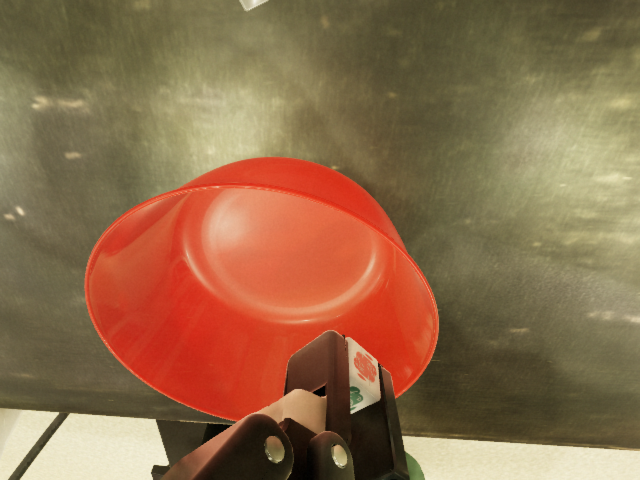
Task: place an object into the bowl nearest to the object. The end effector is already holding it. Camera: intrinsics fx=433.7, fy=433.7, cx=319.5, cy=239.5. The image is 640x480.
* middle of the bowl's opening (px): x=259, y=334
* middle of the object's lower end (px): x=345, y=357
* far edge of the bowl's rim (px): x=255, y=423
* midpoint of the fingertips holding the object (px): x=340, y=365
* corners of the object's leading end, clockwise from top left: x=312, y=355, x=349, y=334, x=379, y=359, x=342, y=378
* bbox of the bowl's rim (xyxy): [88, 187, 434, 425]
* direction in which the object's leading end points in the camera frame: [0.04, -0.57, 0.82]
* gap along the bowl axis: 3.4 mm
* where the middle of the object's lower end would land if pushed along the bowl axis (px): x=346, y=349
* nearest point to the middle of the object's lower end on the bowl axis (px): x=257, y=342
